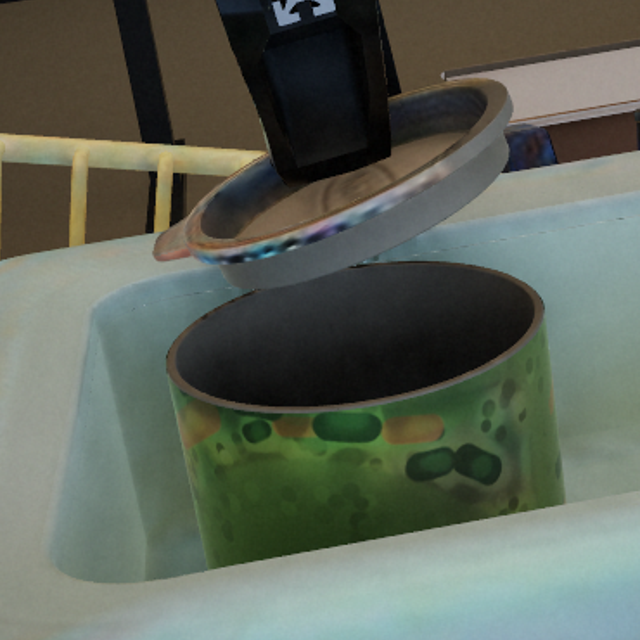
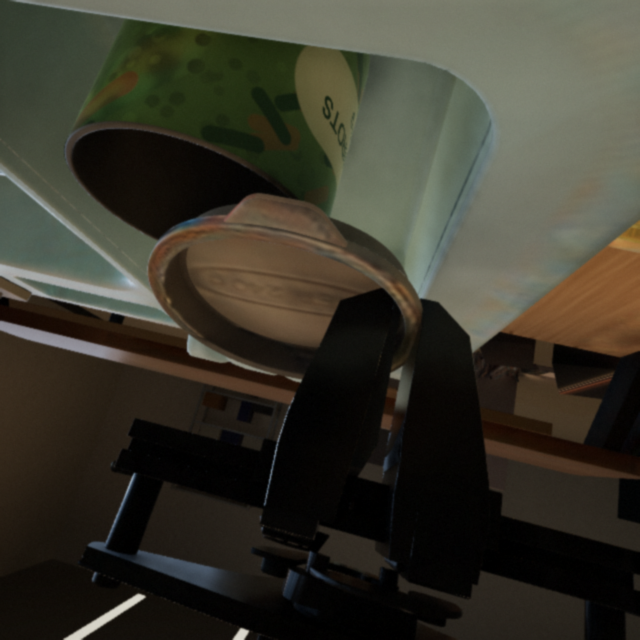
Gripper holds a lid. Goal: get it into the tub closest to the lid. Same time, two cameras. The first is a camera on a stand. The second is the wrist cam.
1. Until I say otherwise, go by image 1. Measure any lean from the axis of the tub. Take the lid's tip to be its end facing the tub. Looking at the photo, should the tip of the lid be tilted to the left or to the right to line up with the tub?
To the left.
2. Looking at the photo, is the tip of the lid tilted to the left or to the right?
To the right.
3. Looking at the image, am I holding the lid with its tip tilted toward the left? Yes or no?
No
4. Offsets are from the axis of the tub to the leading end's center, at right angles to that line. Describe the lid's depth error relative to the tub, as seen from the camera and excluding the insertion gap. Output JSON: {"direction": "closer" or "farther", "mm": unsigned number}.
{"direction": "farther", "mm": 26.5}
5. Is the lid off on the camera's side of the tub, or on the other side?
the other side
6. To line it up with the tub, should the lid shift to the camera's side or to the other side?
the camera's side
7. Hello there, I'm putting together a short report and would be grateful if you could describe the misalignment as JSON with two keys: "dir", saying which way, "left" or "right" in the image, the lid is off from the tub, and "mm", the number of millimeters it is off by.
{"dir": "right", "mm": 4.4}
